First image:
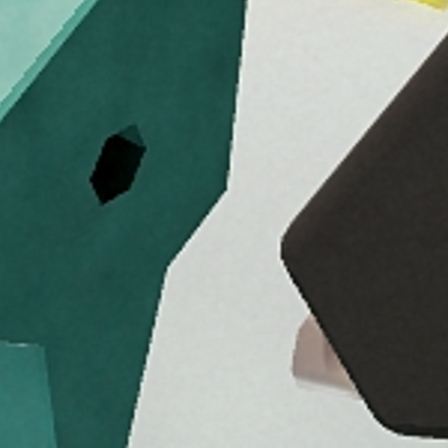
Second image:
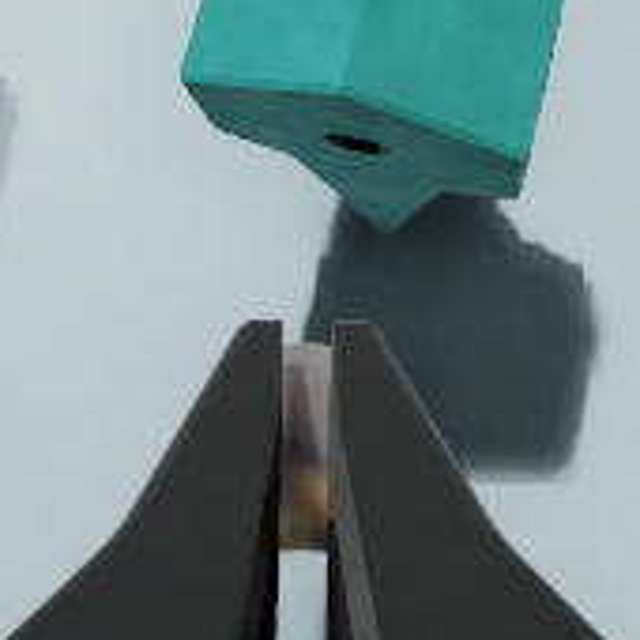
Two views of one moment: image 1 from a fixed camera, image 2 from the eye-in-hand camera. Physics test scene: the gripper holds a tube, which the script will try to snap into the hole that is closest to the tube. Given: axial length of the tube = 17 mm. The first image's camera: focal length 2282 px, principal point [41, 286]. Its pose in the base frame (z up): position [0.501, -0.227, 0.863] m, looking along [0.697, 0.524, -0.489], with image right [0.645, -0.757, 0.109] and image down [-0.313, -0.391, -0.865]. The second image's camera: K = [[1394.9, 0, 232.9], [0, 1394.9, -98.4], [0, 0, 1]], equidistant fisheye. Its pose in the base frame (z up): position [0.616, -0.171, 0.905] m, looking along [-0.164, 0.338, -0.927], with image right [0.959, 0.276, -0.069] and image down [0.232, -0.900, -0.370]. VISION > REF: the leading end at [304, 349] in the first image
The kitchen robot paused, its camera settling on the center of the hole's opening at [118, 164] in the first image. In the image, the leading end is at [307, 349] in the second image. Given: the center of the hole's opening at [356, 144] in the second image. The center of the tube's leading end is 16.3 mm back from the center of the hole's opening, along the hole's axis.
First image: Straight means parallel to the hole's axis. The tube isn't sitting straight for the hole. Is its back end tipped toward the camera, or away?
Away
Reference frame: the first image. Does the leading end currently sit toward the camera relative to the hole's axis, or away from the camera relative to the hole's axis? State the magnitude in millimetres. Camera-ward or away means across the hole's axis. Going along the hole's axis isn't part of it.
away, 3.9 mm
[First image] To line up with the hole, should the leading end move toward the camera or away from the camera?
toward
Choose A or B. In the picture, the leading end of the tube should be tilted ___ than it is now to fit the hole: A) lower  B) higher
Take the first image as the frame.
B
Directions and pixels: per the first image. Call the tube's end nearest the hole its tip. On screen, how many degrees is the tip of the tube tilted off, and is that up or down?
14.6°, down
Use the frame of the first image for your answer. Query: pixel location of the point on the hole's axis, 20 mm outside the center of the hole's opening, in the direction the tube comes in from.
[368, 282]
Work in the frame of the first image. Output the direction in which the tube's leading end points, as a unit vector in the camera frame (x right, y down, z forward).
[-0.90, -0.17, 0.41]
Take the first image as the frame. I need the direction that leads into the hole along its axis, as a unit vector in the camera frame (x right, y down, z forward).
[-0.76, -0.39, 0.52]
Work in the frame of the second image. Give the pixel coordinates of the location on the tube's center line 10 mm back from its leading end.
[303, 468]
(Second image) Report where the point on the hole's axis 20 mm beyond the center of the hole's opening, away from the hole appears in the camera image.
[288, 388]
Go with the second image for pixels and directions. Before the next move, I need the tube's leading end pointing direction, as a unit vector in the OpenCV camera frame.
[0.04, -0.87, 0.50]
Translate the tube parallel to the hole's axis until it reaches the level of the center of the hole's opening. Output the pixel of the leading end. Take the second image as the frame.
[358, 162]
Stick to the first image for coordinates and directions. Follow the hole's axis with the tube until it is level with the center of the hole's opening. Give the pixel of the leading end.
[108, 252]
